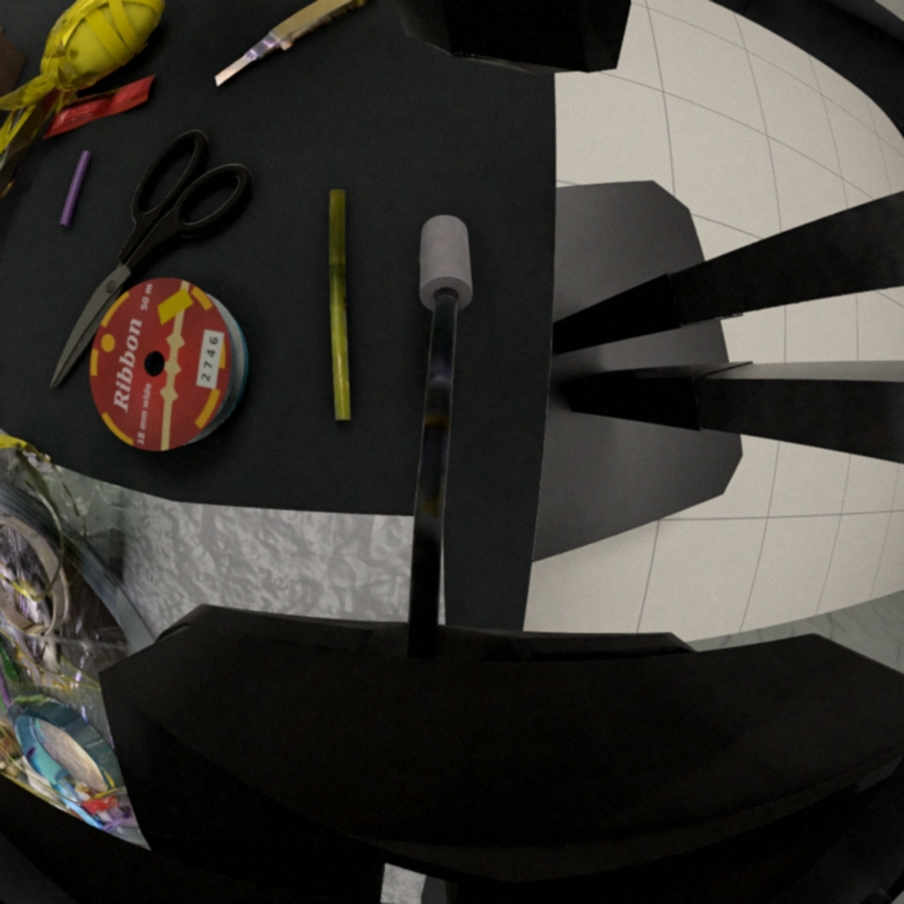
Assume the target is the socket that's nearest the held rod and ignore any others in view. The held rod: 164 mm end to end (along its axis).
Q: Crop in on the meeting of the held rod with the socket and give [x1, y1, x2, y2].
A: [380, 260, 480, 360]
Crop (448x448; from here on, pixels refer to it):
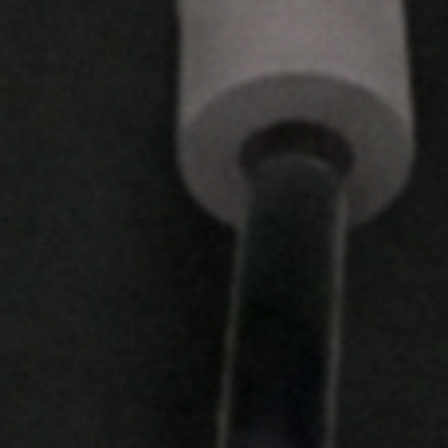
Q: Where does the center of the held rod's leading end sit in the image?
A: (295, 177)
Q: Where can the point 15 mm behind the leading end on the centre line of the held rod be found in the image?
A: (284, 326)
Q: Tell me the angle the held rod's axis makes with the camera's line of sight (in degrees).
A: 47°
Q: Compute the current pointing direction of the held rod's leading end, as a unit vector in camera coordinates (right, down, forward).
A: [0.05, -0.91, 0.40]
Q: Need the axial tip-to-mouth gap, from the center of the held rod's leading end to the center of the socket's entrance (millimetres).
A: 2 mm
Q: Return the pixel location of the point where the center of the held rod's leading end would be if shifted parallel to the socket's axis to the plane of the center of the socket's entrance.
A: (295, 163)
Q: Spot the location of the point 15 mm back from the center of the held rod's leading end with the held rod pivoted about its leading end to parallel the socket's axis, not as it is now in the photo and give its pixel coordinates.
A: (299, 319)
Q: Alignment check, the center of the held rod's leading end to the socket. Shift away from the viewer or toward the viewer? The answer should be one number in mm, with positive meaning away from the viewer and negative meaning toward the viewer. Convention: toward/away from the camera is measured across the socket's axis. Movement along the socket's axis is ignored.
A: -1
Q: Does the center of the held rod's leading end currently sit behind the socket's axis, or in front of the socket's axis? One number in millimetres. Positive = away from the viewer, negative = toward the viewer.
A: 1
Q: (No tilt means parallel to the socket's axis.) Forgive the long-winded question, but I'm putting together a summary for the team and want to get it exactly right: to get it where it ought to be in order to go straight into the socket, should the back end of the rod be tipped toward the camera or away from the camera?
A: Toward
